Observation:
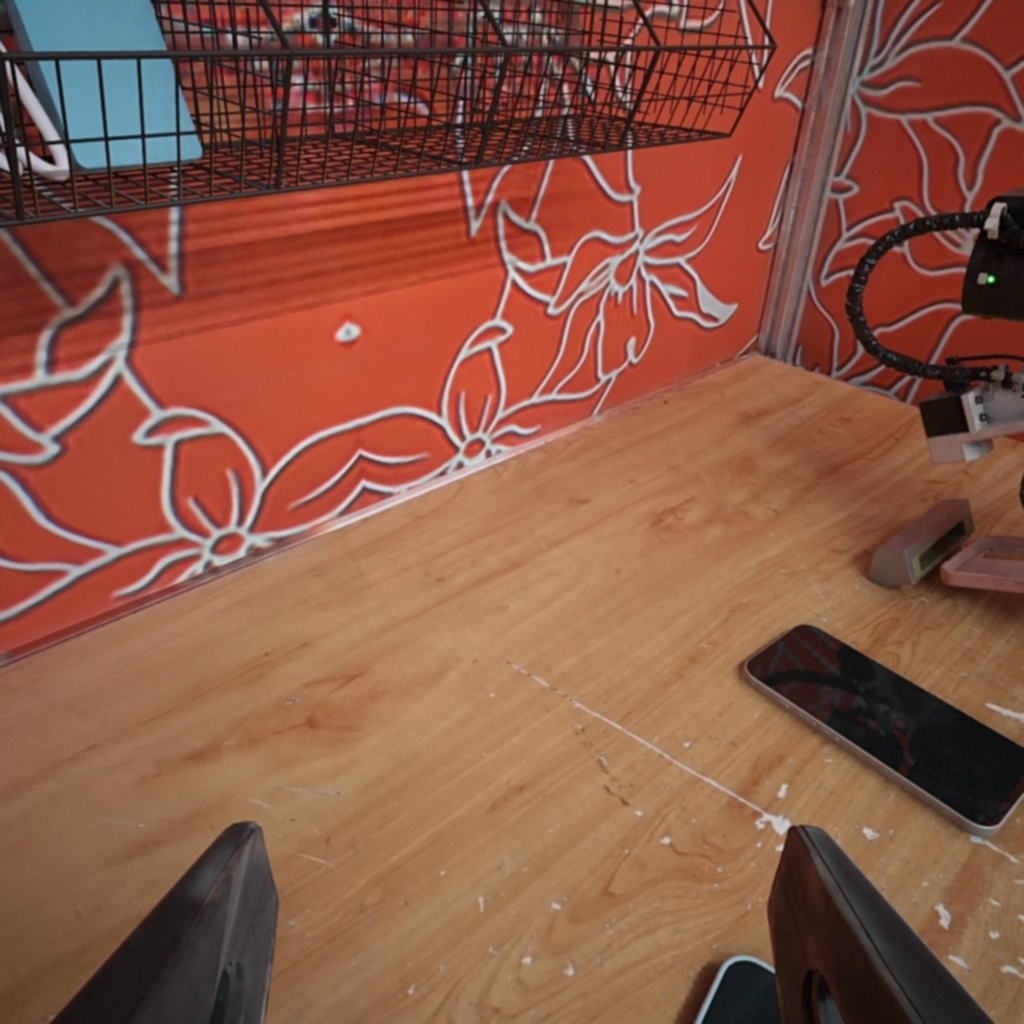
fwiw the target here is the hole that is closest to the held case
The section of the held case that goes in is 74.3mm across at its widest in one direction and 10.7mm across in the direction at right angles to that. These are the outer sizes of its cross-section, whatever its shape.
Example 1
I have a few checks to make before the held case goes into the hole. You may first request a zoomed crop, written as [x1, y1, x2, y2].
[864, 490, 1024, 650]
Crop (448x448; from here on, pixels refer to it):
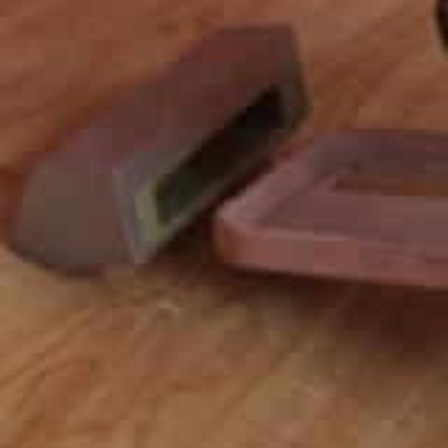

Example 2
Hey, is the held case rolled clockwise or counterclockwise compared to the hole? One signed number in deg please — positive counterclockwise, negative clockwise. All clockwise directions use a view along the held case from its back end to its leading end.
-1

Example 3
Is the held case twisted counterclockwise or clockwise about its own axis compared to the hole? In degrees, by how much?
1° clockwise

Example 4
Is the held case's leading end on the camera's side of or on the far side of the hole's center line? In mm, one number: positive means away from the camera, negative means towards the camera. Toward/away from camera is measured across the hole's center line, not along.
+1.5

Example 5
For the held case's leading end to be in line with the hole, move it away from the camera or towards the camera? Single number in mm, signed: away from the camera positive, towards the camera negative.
-1.5

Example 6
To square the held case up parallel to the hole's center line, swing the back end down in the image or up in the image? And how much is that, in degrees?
5° up

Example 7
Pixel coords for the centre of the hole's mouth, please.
x=221, y=153

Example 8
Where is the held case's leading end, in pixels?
x=264, y=190

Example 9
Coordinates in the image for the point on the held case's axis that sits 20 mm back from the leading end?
x=349, y=197

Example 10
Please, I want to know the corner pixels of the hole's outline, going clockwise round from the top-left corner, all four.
x=151, y=186, x=277, y=81, x=286, y=122, x=161, y=229

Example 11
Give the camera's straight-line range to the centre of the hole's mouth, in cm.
65.0 cm

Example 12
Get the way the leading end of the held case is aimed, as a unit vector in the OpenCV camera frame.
[-0.61, -0.04, 0.79]

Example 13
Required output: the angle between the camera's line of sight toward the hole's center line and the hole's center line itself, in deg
65

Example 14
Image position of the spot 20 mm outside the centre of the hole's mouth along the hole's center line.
x=304, y=151

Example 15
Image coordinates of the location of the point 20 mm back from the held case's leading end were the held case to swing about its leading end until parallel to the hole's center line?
x=349, y=190

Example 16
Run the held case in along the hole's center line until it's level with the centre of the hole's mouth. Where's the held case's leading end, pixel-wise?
x=225, y=191

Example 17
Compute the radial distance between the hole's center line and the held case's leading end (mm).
9.8
